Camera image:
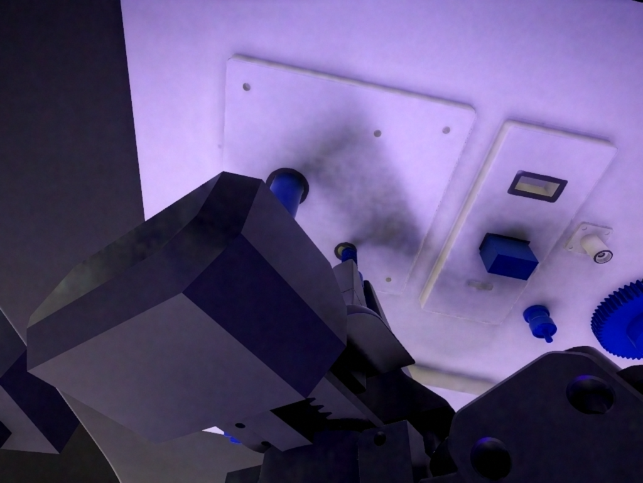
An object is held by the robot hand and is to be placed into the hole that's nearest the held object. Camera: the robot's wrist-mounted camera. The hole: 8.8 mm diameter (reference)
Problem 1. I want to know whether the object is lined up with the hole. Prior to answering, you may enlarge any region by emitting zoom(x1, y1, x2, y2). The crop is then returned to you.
zoom(300, 180, 400, 280)
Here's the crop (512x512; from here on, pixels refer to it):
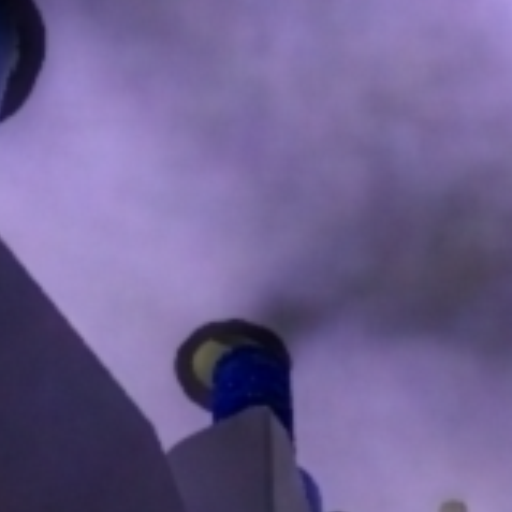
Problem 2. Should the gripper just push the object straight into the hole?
Not yet. Tilt the object's tail end 3° left, pivoting on its leading end. Move the object 2.1 mm left and 3.5 mm farther from the camera. Then guide it straight in.
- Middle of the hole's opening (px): x=232, y=367
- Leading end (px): x=251, y=373
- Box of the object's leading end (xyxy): [212, 342, 290, 403]
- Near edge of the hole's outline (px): x=234, y=334
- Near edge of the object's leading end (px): x=253, y=342
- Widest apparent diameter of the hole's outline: 81 px
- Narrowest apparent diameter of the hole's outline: 64 px
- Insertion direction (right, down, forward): [0.09, -0.57, 0.81]
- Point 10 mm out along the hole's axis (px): x=228, y=424
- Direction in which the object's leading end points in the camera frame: [0.04, -0.59, 0.80]
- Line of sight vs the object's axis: 38°
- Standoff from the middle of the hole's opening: 5.4 mm
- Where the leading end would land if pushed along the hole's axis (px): x=252, y=343
